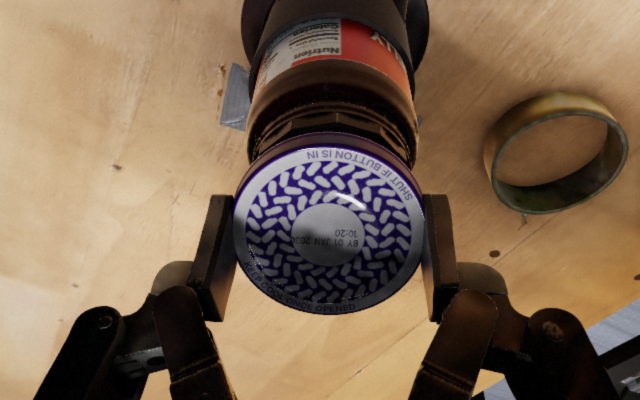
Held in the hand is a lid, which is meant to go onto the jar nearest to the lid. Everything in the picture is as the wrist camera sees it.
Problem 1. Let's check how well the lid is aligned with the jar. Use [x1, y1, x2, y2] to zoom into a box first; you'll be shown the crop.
[220, 40, 520, 340]
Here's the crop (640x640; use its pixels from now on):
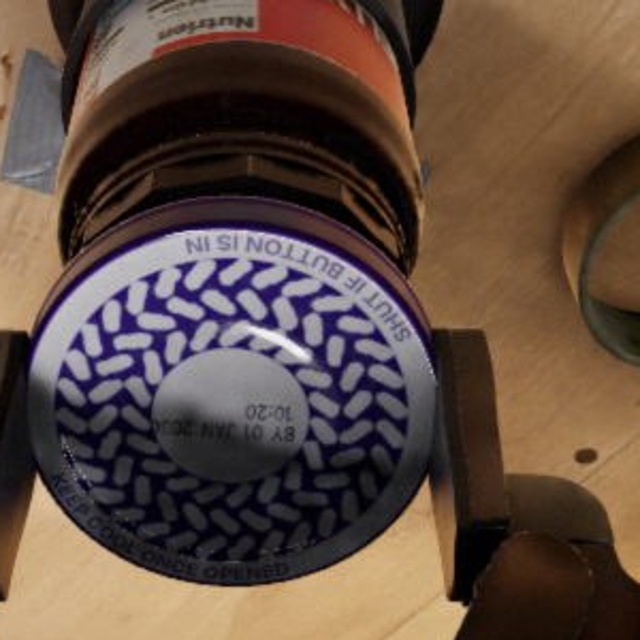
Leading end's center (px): (231, 391)
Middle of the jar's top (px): (236, 319)
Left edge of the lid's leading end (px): (26, 386)
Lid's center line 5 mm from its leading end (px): (230, 407)
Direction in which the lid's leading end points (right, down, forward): [0.04, -0.45, 0.89]
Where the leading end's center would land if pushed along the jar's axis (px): (232, 316)
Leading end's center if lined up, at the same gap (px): (235, 394)
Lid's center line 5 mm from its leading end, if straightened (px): (231, 414)
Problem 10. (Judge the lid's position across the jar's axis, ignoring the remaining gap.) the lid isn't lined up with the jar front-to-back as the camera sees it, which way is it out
forward, toward the camera
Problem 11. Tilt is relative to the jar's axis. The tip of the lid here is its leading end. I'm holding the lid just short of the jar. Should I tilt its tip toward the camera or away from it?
Toward the camera.
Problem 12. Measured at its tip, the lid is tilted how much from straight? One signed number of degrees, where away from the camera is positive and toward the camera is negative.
+16°
